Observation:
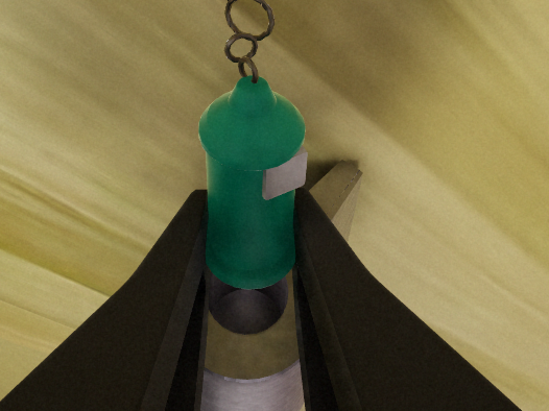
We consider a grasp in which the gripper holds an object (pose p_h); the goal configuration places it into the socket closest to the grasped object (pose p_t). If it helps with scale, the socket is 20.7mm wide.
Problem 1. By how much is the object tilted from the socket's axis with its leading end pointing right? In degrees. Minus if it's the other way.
1

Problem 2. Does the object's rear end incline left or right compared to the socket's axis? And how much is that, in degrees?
1° left

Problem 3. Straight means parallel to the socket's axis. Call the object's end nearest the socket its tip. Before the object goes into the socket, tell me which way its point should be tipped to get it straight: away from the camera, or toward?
Away

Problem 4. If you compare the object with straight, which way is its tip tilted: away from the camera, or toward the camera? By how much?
Toward the camera, 6 degrees

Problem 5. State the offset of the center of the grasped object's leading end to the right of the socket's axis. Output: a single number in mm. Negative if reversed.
0.5

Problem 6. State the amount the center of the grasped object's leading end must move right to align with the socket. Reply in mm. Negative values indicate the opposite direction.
-0.5

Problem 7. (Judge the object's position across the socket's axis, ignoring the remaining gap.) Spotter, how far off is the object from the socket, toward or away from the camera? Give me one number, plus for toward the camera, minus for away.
+8.9 mm

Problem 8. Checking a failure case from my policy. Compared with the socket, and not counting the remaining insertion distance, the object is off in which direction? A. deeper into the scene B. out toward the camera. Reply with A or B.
B
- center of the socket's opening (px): [246, 289]
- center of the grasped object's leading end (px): [250, 244]
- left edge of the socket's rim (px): [205, 288]
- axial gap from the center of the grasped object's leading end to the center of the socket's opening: 35.2 mm
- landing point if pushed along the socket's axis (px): [247, 327]
